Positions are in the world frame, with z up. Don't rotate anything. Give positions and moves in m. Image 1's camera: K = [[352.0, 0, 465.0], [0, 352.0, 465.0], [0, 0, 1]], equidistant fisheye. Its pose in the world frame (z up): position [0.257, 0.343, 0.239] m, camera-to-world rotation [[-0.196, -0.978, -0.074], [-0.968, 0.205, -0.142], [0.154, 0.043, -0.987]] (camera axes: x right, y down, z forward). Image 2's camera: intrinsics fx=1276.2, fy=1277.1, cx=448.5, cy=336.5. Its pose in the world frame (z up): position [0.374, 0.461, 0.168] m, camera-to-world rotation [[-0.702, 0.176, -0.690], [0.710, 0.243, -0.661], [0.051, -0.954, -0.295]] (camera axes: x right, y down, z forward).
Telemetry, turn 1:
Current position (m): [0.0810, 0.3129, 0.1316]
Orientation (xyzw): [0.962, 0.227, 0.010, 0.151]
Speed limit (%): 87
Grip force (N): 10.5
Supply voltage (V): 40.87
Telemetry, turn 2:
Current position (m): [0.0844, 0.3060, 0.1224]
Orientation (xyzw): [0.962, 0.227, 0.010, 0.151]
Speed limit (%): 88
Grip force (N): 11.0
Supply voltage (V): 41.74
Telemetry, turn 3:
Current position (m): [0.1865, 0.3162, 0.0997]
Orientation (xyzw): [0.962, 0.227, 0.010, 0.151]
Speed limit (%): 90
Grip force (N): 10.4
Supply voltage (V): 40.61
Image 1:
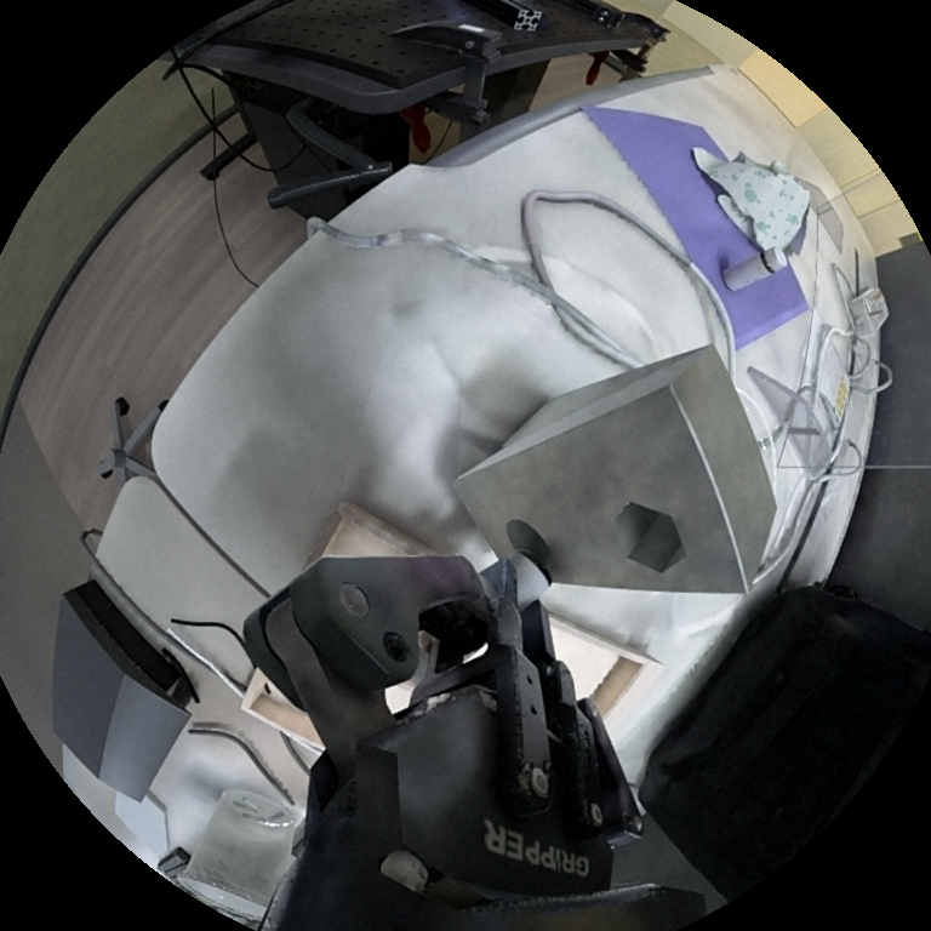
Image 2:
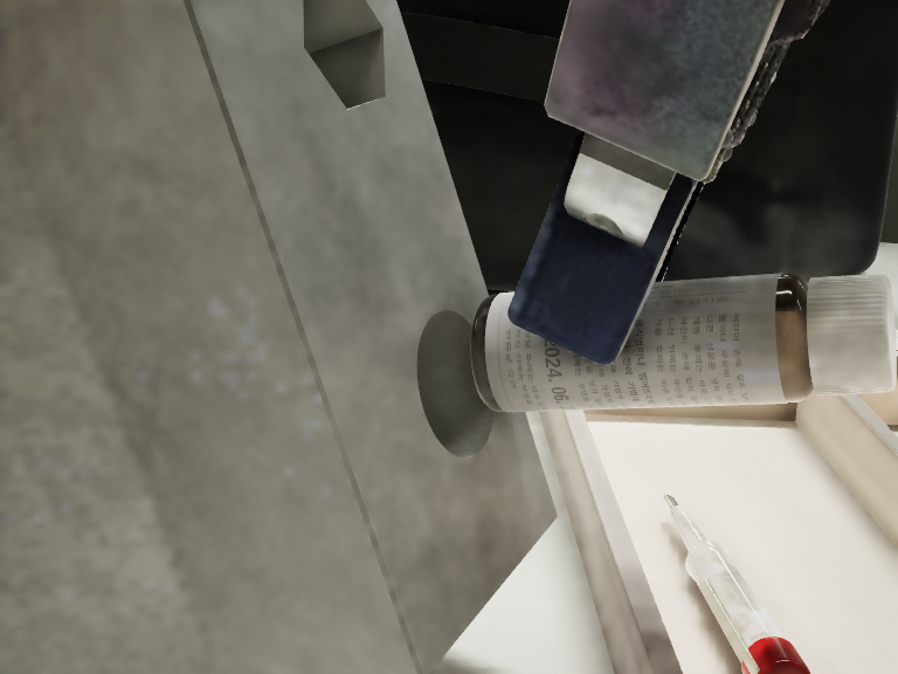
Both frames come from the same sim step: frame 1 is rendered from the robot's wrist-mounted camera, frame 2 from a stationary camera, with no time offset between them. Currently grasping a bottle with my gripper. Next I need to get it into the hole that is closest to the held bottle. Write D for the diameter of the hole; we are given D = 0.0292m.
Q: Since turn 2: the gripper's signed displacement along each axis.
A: [0.1021, 0.0102, -0.0227]
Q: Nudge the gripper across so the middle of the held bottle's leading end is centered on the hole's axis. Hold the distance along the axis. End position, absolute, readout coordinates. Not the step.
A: [0.1953, 0.3201, 0.0968]
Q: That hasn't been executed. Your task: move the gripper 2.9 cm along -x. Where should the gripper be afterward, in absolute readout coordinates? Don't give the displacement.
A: [0.1575, 0.3162, 0.0997]
